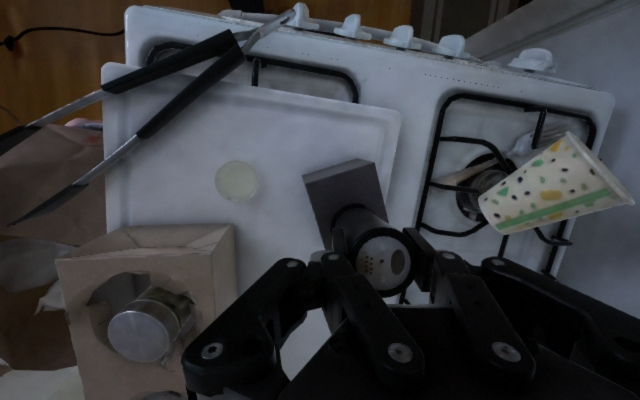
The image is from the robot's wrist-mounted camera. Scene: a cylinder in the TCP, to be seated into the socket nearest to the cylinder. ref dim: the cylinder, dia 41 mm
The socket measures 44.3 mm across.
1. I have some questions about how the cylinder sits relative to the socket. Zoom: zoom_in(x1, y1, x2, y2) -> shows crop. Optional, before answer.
zoom_in(300, 170, 460, 330)
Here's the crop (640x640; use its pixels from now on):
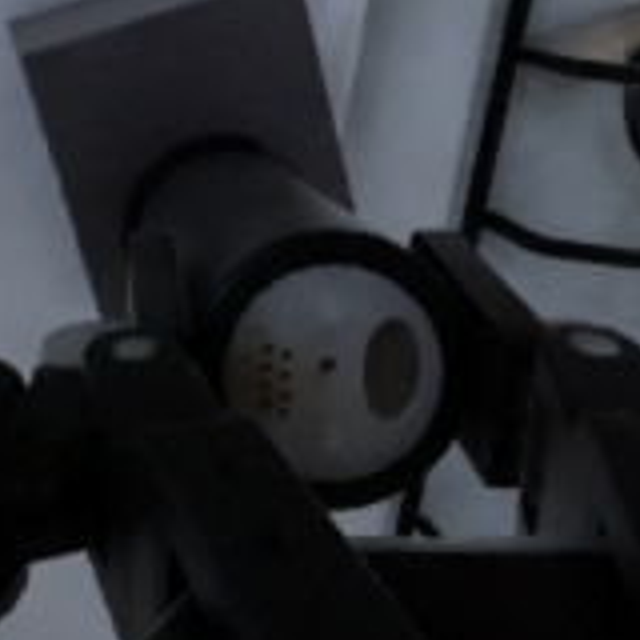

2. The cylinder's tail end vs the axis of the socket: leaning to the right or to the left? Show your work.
Leading end at (229, 244)
50 mm back along its center line: (270, 300)
If it were straight, that would be at (306, 342)
The difference has a component of 36.2 px to the left
At about 5.66 px/mm, that's 36.2 / 5.66 = 6.4 mm
Its tail end leans asin(6.4 / 50) = 7° that way, so its leading end points to the right
=> left

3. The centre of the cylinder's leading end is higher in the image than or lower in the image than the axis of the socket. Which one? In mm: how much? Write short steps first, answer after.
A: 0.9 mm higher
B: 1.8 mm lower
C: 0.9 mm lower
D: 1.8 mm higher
Leading end at (229, 244), socket at (219, 230)
Gap along the axis ≈ 4.8 mm
Pushed straight in, it lands at (224, 237)
Its miss has a component of 7.6 px toward the bottom of the picture
Scale that way ≈ 4.25 px/mm
Offset = 7.6 / 4.25 = 1.8 mm
=> B

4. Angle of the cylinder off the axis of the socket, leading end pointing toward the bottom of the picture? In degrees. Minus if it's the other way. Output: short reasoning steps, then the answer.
Leading end at (229, 244)
50 mm back along its center line: (270, 300)
If it were straight, that would be at (306, 342)
The difference has a component of 41.7 px toward the top of the picture
At about 5.44 px/mm, that's 41.7 / 5.44 = 7.7 mm
Its tail end leans asin(7.7 / 50) = 9° that way, so its leading end points toward the bottom of the picture
=> +9

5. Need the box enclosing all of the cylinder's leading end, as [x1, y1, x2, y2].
[136, 151, 323, 336]

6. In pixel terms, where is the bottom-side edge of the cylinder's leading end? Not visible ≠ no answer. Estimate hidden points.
(228, 336)

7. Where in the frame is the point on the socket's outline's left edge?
(121, 233)

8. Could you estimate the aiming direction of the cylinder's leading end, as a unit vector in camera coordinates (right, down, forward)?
[0.01, -0.07, 1.00]

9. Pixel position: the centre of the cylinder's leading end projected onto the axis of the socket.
(225, 237)
